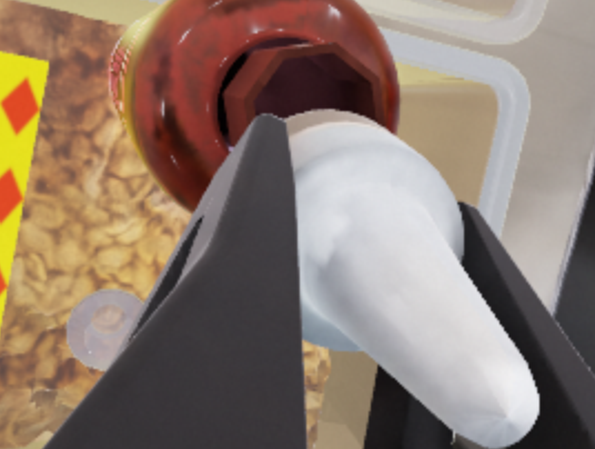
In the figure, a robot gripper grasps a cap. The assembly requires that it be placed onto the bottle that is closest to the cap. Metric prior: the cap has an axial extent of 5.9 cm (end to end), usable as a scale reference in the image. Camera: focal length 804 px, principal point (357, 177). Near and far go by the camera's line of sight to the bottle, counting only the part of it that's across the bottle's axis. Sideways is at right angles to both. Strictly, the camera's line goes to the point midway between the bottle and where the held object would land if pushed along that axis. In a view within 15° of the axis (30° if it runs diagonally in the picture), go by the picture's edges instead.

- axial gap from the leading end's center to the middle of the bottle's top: 5 mm
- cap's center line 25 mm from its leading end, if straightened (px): (382, 241)
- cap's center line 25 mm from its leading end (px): (375, 264)
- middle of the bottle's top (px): (317, 117)
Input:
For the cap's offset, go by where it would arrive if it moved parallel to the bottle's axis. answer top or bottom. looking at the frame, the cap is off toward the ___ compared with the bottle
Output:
bottom
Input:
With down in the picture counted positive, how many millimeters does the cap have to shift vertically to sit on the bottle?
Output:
-11 mm
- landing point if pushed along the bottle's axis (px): (313, 198)
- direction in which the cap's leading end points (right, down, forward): [-0.28, -0.25, 0.93]
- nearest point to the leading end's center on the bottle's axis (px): (326, 120)
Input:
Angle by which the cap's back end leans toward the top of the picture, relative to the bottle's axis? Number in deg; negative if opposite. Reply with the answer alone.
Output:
-6
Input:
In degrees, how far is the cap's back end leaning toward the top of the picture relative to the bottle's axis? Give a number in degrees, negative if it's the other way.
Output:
-6
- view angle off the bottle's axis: 16°
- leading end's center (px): (322, 204)
